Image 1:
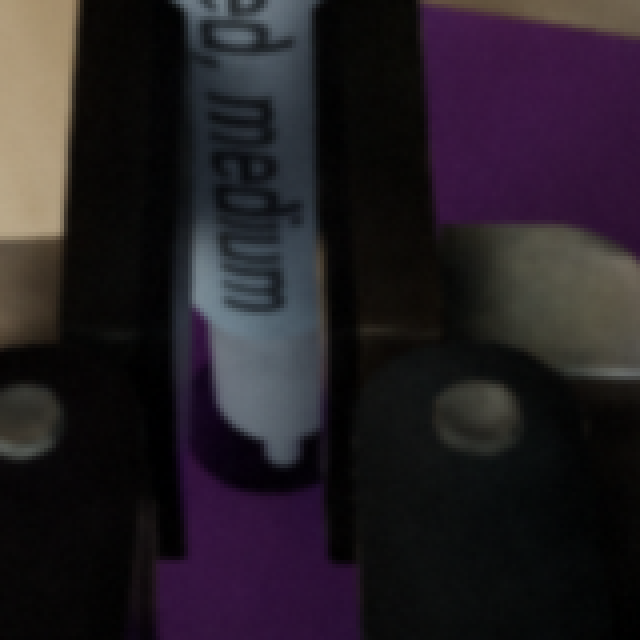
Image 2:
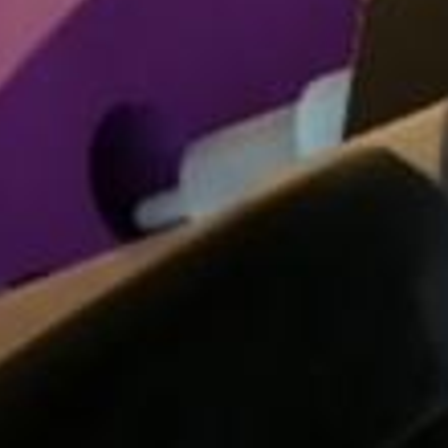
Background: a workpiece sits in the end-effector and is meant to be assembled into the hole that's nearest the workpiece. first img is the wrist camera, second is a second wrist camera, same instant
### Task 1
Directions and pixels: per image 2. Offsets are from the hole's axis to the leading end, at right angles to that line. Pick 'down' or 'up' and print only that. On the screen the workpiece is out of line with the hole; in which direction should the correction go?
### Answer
up
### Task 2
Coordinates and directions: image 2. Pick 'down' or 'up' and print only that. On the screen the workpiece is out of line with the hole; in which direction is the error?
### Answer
down
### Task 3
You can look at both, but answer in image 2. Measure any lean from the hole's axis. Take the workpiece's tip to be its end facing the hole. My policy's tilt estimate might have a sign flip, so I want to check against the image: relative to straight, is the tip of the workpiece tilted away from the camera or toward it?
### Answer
The tip is tilted toward the camera.
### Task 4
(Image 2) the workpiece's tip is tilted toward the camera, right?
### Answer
yes
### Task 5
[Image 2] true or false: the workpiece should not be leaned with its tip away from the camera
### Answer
false
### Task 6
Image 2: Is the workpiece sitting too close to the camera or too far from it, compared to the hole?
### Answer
Too close
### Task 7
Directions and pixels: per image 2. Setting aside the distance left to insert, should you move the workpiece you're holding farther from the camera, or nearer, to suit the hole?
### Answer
Farther
